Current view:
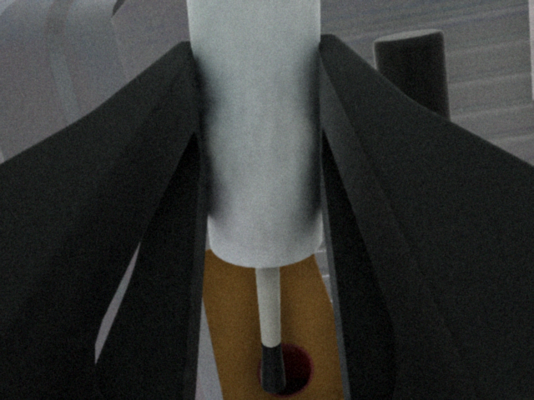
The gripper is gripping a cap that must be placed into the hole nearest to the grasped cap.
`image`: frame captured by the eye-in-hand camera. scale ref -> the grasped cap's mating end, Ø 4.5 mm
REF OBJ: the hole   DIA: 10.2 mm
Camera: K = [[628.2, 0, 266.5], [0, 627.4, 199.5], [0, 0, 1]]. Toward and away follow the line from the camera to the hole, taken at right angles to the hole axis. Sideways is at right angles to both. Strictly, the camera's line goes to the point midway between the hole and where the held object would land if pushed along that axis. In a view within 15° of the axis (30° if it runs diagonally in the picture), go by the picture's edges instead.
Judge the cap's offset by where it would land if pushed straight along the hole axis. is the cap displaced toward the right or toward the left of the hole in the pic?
toward the left
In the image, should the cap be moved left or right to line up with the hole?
Right
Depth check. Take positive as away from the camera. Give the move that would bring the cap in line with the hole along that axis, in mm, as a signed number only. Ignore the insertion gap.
+4.6
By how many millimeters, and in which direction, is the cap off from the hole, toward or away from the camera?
4.6 mm toward the camera
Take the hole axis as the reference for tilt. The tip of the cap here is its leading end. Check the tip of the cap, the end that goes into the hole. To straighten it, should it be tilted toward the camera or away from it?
Away from it
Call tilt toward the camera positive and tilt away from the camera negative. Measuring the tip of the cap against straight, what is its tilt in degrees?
+22.7°
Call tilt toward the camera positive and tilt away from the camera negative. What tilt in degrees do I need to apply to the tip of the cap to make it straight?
-22.7°
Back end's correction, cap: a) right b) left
b
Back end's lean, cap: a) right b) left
a
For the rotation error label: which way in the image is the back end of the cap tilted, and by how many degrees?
Right, 15.5°
